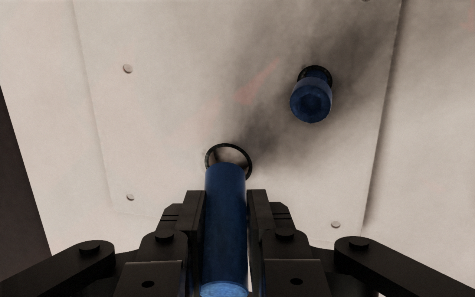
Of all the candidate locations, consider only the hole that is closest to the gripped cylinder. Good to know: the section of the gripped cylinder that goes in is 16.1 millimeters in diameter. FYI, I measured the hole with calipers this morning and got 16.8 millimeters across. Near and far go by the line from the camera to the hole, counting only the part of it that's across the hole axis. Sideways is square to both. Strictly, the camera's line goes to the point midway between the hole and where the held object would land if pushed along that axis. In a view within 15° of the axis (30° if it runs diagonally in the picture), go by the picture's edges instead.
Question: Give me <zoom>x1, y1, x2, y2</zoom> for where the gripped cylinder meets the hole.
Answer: <zoom>90, 77, 310, 297</zoom>
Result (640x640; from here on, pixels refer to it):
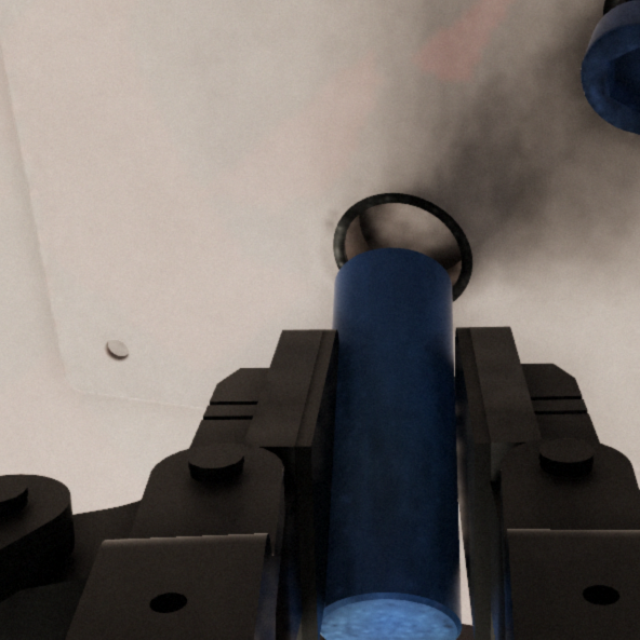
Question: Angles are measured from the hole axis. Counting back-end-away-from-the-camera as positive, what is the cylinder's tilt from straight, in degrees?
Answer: 11 degrees
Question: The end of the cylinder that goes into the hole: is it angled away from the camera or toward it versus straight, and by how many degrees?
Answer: Toward the camera, 11°
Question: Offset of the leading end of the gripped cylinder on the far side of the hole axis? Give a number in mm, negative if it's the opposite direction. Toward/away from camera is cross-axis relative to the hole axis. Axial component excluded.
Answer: +1.6
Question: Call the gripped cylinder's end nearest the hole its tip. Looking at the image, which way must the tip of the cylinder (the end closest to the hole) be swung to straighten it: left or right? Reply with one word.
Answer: right
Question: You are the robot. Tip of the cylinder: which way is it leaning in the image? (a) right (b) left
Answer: b
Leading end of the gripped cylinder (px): [393, 284]
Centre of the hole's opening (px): [402, 255]
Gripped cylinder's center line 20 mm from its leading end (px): [391, 406]
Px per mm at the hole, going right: 7.2
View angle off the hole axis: 35 degrees
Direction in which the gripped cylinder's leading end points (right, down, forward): [-0.01, -0.72, 0.69]
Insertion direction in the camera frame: [0.22, -0.49, 0.84]
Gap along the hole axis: 4.7 mm
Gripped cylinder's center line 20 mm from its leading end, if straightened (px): [354, 373]
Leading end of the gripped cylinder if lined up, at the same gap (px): [393, 273]
